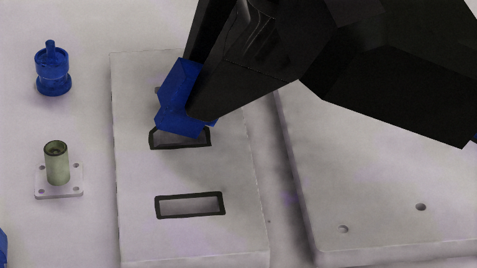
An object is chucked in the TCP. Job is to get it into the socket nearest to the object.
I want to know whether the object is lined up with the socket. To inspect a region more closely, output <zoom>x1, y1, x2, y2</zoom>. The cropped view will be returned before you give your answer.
<zoom>120, 80, 240, 200</zoom>
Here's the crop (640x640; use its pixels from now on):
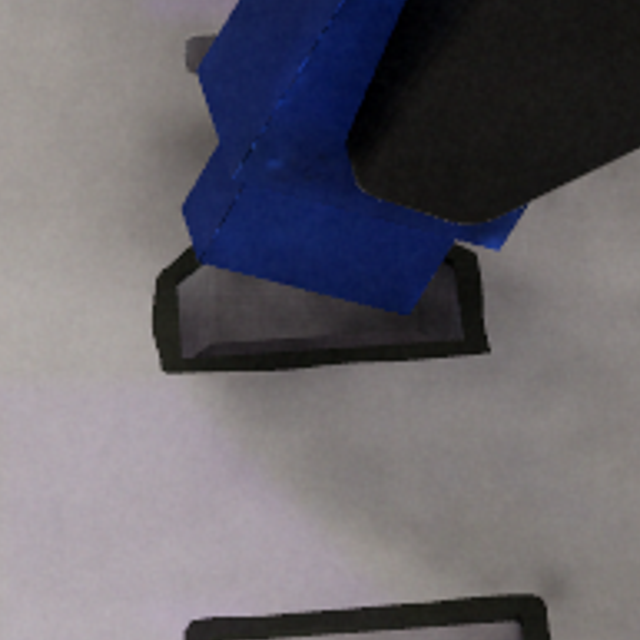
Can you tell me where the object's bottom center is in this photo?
[292, 252]
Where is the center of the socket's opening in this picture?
[317, 297]
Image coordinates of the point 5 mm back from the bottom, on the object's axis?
[324, 200]
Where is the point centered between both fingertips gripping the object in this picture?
[400, 136]
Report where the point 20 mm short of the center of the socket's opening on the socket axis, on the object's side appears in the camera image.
[312, 76]
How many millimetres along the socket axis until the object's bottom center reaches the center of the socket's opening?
4.1 mm
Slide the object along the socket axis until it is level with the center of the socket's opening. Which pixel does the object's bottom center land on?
[293, 297]
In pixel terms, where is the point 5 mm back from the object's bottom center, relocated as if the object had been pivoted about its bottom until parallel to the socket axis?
[290, 198]
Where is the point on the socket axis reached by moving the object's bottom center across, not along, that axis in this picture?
[316, 252]
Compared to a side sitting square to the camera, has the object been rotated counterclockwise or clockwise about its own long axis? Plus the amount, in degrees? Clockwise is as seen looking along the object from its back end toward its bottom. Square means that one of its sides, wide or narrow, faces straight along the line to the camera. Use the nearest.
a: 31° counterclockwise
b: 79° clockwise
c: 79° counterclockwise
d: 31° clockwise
a
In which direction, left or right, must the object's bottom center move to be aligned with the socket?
right
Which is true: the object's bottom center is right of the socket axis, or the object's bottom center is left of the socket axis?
left
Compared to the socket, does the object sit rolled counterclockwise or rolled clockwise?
counterclockwise
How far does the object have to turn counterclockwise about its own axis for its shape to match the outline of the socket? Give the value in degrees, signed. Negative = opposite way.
-8
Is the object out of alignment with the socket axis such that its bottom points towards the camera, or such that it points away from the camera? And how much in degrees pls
towards, 6°
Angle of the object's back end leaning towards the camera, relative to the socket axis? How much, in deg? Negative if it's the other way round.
-6
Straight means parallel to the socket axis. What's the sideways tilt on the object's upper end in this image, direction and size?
Right, 28°
